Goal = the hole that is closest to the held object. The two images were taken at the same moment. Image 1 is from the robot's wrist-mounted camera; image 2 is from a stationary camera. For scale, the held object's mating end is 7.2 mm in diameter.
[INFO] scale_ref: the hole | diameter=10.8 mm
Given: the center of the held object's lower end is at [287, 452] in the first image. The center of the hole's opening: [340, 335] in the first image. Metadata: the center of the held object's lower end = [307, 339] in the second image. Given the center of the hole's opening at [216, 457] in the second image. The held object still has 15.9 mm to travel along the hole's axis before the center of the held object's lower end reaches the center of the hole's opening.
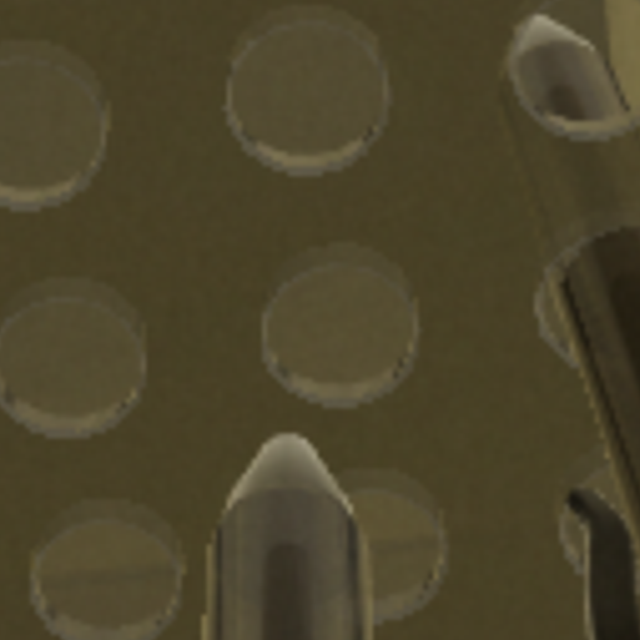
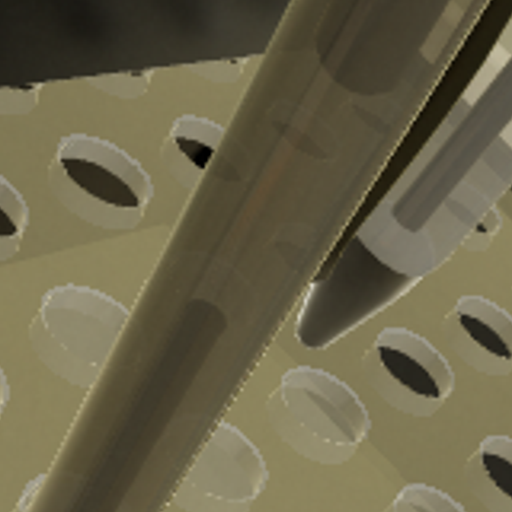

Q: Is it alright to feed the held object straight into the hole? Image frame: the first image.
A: Not yet. Tilt the held object's tail end 5.6° away from the camera, pivoting on its leading end. Move the held object 4.0 mm right. Then guide it straight in.
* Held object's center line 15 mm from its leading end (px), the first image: [288, 549]
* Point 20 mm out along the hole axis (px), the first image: [346, 474]
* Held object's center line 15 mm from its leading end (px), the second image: [392, 235]
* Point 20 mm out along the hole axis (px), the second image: [304, 319]
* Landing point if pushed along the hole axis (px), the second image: [238, 445]
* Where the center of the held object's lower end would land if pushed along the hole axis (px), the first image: [286, 344]
